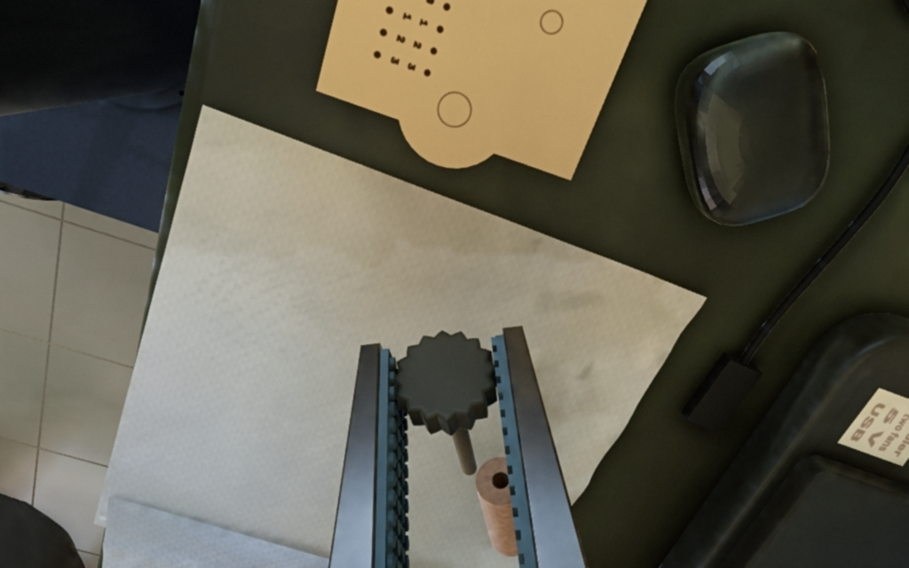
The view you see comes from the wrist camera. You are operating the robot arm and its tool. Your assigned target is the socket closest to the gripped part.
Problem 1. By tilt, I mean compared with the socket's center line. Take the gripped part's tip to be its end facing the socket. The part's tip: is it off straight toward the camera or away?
Away, by 2.6°.

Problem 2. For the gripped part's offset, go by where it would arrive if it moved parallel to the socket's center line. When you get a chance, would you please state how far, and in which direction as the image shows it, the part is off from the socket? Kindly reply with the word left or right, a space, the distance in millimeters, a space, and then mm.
left 9.2 mm

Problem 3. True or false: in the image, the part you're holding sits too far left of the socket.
True

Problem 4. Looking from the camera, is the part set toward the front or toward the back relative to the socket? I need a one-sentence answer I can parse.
It is set toward the front.

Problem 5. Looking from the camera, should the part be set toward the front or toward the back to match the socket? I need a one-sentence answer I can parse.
It should be set toward the back.
